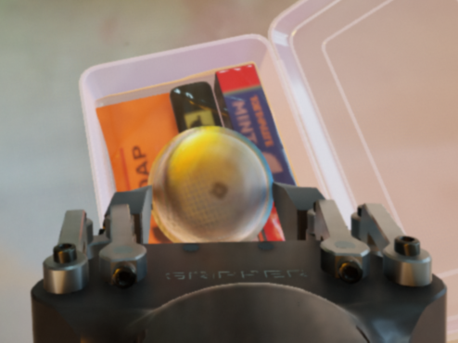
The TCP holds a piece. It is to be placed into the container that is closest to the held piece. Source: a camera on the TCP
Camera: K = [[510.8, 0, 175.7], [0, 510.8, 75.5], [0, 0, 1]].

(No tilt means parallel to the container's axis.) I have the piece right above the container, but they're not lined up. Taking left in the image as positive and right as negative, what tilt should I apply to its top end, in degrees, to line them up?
2.8°
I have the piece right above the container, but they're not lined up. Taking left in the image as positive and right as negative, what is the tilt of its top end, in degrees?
-2.8°
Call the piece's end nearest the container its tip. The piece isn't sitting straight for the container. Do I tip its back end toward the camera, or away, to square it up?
Away
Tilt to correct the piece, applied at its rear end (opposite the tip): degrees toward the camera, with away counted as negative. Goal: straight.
-17.0°
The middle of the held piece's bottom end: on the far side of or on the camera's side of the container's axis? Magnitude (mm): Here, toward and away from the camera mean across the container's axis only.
Camera's side, 4.4 mm
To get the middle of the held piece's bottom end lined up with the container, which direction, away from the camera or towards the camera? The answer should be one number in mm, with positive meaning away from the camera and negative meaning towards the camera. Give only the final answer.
+4.4
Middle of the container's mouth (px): [210, 186]
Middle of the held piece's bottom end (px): [210, 188]
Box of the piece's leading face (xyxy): [147, 125, 273, 255]
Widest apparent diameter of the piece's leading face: 130 px
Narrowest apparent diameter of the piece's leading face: 126 px
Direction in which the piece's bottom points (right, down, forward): [0.02, 0.20, 0.98]
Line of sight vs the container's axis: 17.0°
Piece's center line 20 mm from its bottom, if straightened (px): [212, 175]
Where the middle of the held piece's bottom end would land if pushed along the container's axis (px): [209, 195]
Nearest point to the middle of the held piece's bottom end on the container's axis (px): [210, 179]
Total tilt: 17.3°
